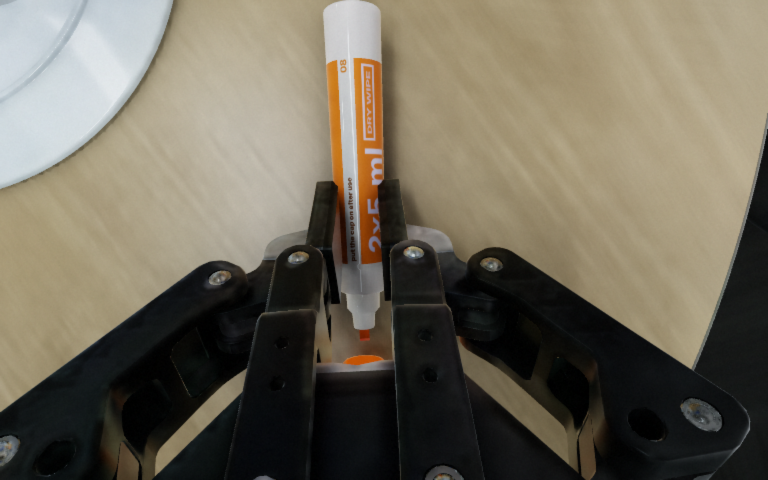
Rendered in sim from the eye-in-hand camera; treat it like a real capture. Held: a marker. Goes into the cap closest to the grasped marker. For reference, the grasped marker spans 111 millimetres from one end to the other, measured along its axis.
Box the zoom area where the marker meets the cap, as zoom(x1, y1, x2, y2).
zoom(310, 220, 480, 390)
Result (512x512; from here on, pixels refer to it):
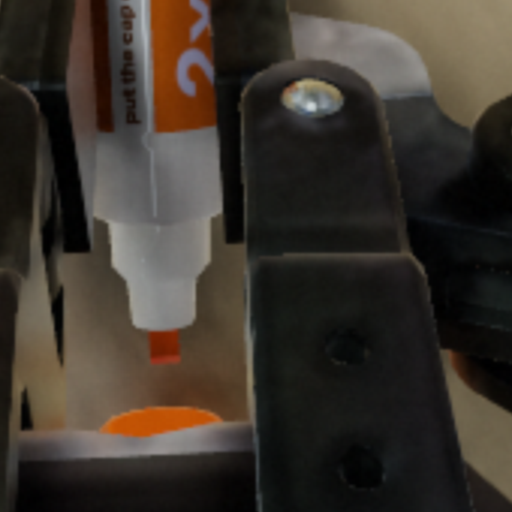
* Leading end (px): [165, 367]
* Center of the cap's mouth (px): [162, 424]
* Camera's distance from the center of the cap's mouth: 16.2 cm
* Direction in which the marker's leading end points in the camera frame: [0.03, 0.99, 0.11]
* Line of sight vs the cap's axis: 72.8°
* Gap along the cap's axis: 7.7 mm
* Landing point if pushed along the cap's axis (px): [167, 432]
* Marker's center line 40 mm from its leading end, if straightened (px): [154, 27]
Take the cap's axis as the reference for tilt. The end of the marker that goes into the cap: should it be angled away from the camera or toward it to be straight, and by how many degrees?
Toward the camera, 4.9°
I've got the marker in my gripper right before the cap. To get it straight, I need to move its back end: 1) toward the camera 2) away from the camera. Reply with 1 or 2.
2
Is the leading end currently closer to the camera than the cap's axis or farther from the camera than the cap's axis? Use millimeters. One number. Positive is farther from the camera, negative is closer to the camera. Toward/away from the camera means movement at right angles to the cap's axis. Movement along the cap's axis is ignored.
-3.1
